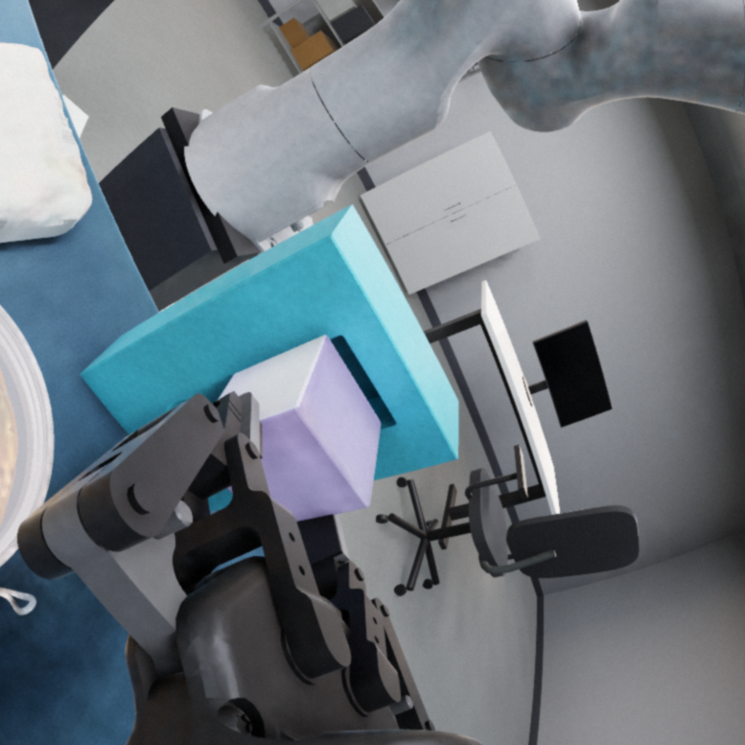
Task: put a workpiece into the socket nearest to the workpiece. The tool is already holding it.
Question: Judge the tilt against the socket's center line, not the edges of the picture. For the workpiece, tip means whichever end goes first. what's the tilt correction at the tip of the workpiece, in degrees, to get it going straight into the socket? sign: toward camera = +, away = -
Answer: +2.4°

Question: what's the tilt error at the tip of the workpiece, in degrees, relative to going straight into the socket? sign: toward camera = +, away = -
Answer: -2.4°

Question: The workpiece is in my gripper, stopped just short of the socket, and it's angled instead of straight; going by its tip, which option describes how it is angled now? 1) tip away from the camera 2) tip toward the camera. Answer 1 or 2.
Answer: 1

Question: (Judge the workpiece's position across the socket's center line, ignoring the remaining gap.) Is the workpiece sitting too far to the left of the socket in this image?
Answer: Yes

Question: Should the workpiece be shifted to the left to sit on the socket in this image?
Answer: No

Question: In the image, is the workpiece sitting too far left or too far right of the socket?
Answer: Left

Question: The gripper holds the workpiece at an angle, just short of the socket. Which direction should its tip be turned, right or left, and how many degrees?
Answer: Right, 1.8 degrees
